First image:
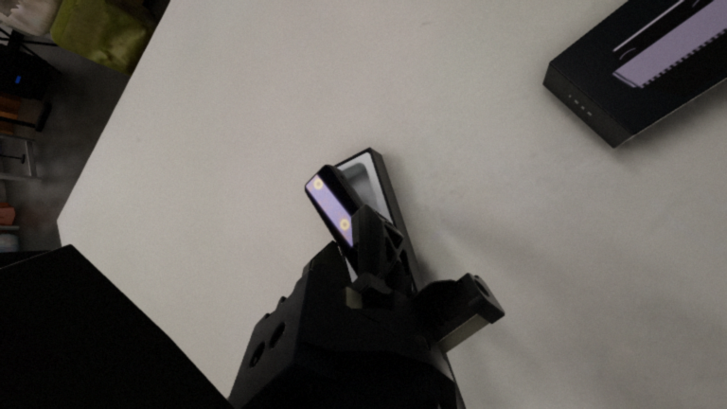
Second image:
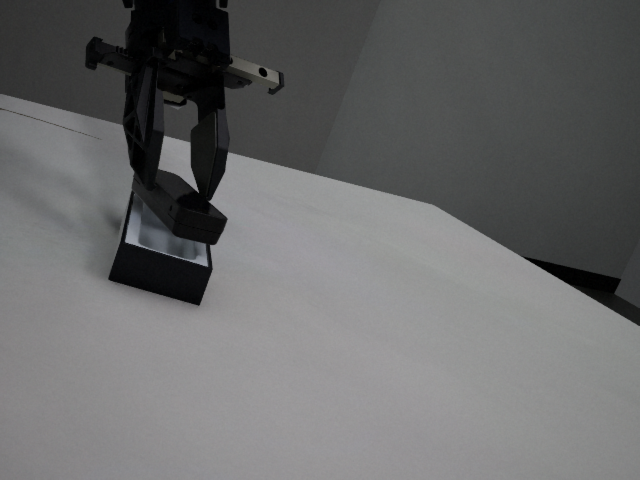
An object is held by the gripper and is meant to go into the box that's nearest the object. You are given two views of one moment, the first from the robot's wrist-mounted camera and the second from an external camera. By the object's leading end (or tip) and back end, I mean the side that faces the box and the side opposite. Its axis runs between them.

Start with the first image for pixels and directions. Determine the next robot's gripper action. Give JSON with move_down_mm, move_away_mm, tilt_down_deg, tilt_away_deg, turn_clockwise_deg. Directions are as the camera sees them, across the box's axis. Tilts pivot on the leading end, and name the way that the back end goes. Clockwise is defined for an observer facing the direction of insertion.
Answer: {"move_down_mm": 0.5, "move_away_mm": 0.4, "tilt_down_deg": -3, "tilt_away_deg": 1, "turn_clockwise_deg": 18}
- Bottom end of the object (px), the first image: (360, 225)
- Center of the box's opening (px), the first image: (363, 226)
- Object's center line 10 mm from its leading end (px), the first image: (352, 226)
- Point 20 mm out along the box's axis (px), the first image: (348, 226)
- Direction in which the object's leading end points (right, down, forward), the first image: [0.45, 0.03, 0.89]
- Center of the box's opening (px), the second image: (168, 224)
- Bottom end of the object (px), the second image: (170, 216)
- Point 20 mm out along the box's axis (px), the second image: (180, 191)
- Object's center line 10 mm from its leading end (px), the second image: (176, 198)
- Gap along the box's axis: 5.2 mm
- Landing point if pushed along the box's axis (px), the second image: (167, 224)
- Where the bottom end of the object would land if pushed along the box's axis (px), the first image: (363, 226)
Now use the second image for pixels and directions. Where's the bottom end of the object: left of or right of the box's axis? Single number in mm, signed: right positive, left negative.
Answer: -0.5
